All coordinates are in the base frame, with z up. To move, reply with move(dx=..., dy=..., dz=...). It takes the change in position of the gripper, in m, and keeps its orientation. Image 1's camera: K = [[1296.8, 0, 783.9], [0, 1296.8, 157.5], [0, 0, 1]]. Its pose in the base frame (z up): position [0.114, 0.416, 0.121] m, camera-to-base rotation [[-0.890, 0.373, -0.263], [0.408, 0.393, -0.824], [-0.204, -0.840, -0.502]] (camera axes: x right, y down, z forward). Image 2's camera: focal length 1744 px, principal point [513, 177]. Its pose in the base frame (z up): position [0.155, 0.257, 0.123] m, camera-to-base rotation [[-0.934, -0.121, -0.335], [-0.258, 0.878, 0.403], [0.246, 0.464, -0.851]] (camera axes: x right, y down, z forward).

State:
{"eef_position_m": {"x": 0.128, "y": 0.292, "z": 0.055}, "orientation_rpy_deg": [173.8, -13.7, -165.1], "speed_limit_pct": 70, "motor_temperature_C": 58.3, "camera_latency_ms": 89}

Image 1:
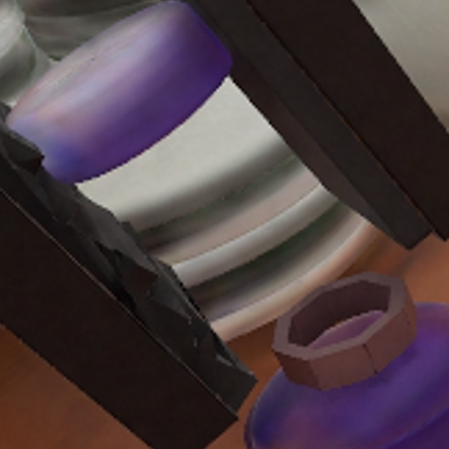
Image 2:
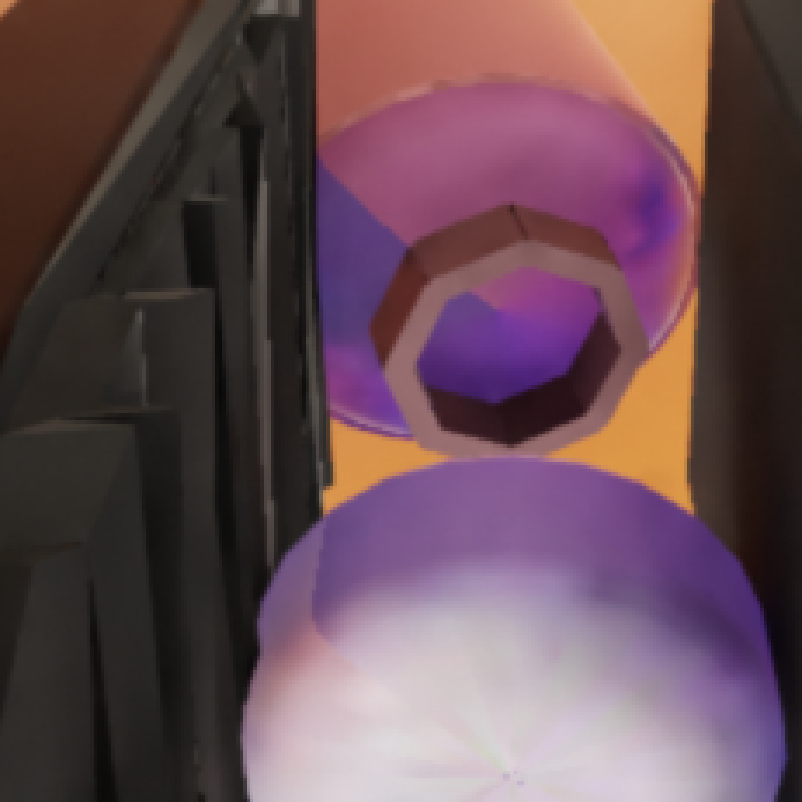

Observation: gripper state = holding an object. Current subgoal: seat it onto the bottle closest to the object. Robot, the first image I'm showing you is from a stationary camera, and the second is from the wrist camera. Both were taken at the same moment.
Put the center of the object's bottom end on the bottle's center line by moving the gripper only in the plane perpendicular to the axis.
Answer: move(dx=-0.008, dy=0.003, dz=0.000)
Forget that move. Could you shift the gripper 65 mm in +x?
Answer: move(dx=0.065, dy=0.000, dz=0.000)
